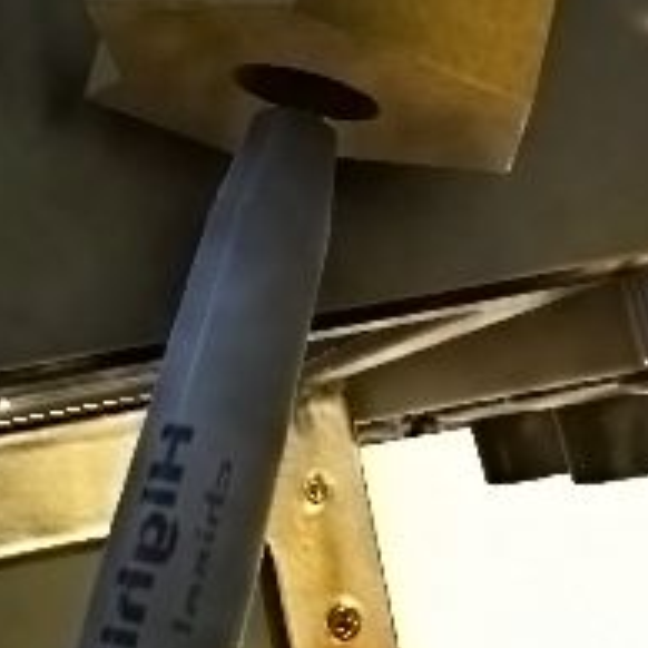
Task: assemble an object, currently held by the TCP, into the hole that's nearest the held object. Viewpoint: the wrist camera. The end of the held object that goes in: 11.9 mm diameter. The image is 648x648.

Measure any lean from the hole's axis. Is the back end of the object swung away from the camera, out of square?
No

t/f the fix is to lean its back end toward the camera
false

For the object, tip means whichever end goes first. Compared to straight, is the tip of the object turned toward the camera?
No

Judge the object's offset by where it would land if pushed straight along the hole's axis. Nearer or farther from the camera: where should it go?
nearer

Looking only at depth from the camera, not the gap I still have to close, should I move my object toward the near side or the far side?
Toward the near side.
